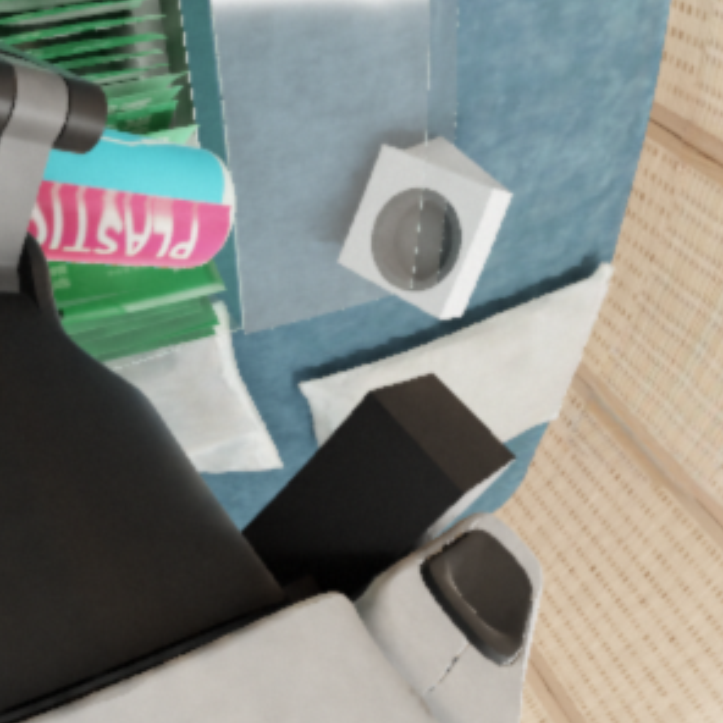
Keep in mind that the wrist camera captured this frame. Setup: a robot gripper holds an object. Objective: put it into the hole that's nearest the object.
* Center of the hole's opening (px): (414, 239)
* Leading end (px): (194, 208)
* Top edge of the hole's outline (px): (419, 197)
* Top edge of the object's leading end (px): (201, 150)
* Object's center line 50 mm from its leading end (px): (87, 194)
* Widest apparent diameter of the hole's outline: 85 px
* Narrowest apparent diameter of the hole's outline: 73 px
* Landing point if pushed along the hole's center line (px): (423, 236)

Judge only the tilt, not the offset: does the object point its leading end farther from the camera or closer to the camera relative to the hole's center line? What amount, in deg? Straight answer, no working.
0 degrees

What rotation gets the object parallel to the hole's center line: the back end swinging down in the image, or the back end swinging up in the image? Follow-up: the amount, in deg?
Up, 1 degree

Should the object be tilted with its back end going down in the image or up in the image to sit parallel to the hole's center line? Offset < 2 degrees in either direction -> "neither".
neither

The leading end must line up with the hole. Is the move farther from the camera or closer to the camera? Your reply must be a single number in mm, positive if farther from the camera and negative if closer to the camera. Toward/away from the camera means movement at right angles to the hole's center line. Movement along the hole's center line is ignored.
+5.6
